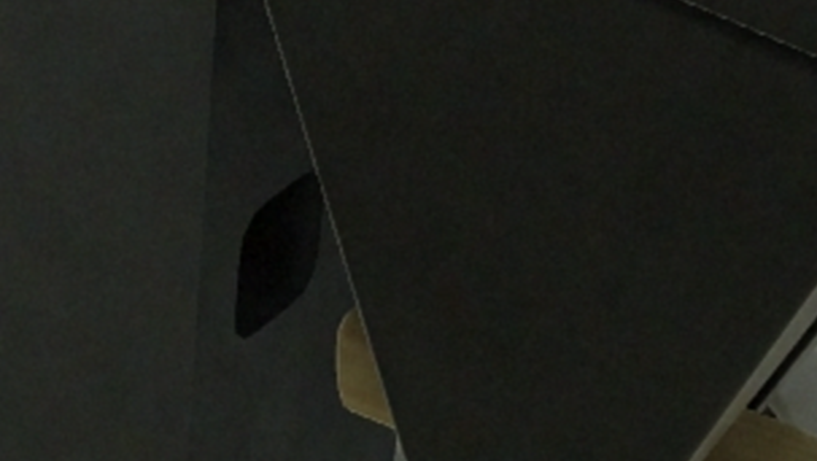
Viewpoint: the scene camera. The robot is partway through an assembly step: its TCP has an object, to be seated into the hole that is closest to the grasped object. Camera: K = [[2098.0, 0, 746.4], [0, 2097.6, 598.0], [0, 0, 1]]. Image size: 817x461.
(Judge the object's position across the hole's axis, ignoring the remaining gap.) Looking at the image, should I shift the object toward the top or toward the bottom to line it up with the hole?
Shift it toward the top of the image.

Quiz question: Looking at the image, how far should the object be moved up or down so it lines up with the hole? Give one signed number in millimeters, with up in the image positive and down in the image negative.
+2.3 mm

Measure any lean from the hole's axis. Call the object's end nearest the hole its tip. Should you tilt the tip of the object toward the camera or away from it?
toward

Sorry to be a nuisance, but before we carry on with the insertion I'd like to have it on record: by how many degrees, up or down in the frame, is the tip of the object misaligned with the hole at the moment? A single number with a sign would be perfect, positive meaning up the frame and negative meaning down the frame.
-3°

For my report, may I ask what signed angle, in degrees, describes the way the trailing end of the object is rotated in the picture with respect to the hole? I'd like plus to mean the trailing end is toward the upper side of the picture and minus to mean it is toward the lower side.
+3°

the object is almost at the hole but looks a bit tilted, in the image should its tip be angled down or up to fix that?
its tip should be angled up.

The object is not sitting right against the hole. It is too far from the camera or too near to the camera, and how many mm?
Too near to the camera, by 3.2 mm.

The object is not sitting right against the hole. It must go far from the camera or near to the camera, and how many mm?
Far from the camera, by 3.2 mm.
